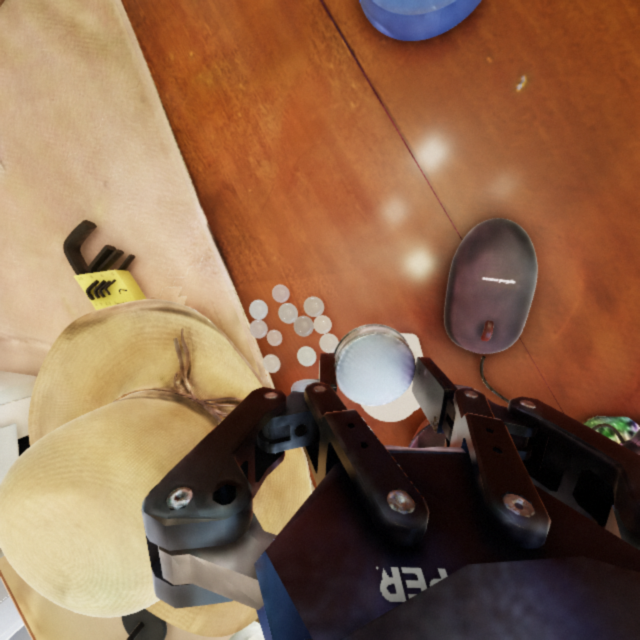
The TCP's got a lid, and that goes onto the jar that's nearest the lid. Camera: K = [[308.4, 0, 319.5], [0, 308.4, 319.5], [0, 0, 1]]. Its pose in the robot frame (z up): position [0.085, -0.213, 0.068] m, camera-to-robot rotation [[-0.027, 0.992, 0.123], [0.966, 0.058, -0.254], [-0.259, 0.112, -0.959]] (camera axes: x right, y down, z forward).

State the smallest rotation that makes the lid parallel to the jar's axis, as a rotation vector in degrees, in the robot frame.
[16, -11, 0]

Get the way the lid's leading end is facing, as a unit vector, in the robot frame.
[-0.19, -0.27, -0.94]

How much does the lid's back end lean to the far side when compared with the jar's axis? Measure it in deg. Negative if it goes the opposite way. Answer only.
8

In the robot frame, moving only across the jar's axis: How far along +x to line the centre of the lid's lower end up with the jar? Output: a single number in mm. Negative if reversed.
20.6

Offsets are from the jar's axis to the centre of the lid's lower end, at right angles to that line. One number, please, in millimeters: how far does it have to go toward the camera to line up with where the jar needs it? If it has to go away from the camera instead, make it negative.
-18.6 mm

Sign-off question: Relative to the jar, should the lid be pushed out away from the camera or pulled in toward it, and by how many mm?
Out away from the camera, 18.6 mm

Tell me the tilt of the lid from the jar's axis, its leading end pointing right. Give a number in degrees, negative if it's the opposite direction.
-18

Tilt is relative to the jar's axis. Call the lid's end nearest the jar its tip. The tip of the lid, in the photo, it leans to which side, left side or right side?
left

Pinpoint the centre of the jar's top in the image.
[387, 391]

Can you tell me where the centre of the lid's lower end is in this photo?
[371, 361]

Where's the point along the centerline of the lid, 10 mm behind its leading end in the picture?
[374, 369]

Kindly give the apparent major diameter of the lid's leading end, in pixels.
79 px

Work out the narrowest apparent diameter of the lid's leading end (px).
72 px

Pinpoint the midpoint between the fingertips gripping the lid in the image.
[372, 369]

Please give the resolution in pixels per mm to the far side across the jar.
1.6

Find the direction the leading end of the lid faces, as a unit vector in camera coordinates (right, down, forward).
[-0.02, -0.31, 0.95]

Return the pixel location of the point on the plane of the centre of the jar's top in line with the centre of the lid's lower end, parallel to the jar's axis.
[373, 356]

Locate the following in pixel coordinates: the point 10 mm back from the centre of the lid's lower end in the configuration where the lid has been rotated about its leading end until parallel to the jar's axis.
[369, 366]

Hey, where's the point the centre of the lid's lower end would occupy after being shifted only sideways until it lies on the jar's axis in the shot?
[386, 399]
